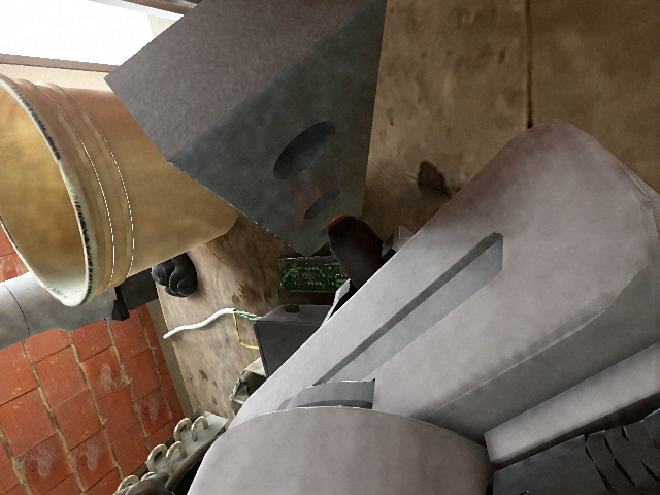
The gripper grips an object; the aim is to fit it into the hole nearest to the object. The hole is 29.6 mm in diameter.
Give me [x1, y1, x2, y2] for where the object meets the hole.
[270, 170, 380, 280]
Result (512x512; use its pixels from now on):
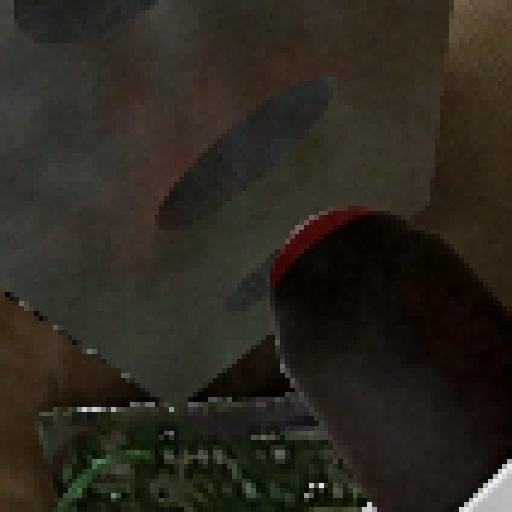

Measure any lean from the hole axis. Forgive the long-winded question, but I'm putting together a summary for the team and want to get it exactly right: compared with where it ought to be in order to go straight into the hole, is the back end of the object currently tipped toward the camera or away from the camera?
Toward

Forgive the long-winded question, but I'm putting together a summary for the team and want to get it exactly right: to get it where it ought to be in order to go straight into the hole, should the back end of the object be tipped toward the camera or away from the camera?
Away

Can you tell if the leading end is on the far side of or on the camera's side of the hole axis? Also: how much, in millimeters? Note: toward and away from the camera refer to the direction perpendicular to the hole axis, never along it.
Hard to tell from this view: probably between 3 mm to the camera's side and 8 mm to the far side. A closer look or another angle would help.
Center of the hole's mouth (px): (246, 155)
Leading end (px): (309, 232)
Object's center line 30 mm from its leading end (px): (447, 412)
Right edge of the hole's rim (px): (335, 79)
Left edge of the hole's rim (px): (158, 229)
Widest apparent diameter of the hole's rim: 232 px
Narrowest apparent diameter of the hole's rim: 57 px
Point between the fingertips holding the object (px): (508, 440)
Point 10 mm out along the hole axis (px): (296, 213)
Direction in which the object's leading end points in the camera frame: [-0.54, -0.75, 0.37]
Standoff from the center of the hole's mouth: 13 mm
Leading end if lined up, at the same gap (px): (311, 231)
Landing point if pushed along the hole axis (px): (244, 155)
